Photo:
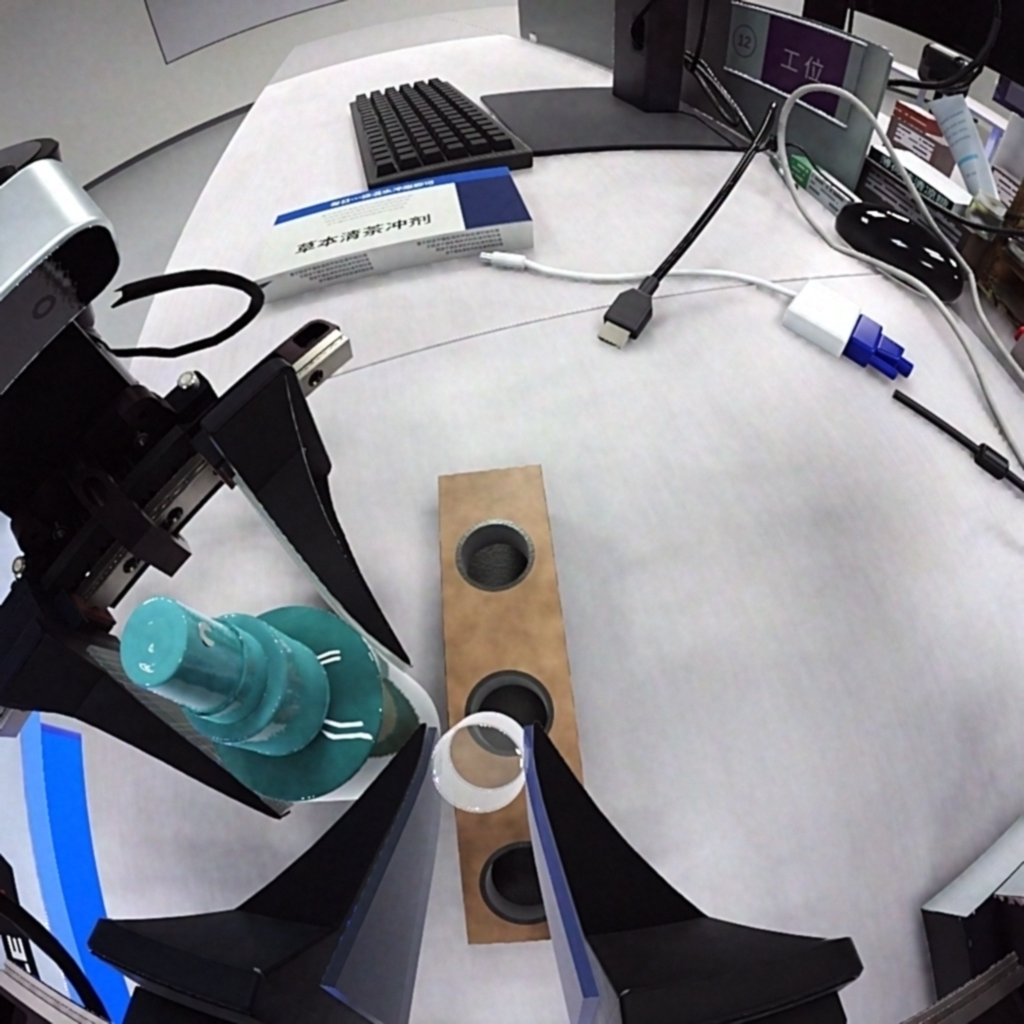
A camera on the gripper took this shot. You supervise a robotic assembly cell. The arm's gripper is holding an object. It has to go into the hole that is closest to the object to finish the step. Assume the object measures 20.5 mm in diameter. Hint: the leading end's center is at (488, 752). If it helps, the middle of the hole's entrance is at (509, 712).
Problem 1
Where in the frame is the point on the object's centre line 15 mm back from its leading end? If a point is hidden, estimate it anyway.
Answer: (482, 761)
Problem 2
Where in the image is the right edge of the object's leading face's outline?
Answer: (530, 751)
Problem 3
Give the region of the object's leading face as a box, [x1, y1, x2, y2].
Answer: [447, 711, 530, 791]
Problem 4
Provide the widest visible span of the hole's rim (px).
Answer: 77
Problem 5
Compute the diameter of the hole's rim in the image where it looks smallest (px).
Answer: 75
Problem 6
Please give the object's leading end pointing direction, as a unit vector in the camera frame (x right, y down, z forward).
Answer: [0.04, 0.33, 0.94]
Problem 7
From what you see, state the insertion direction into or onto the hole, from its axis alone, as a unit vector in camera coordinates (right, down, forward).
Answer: [0.06, 0.49, 0.87]
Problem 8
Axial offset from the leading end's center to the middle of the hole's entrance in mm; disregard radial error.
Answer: Can't tell exactly when looking along the axis: roughly 13 to 28 mm. A side view would help.
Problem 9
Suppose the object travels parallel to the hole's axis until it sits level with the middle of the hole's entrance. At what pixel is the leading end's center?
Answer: (494, 754)
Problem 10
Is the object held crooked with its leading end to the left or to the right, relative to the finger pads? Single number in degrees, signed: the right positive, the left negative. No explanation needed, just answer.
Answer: 0
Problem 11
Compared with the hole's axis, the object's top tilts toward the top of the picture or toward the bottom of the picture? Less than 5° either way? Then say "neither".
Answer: down
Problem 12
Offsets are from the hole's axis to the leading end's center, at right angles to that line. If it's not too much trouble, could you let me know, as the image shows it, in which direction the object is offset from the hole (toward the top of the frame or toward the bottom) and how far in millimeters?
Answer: Toward the bottom of the frame, 11.9 mm
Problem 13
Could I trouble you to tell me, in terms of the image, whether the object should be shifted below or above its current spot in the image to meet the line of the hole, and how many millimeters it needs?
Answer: Above, 11.9 mm
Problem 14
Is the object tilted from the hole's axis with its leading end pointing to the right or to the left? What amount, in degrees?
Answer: 1° left
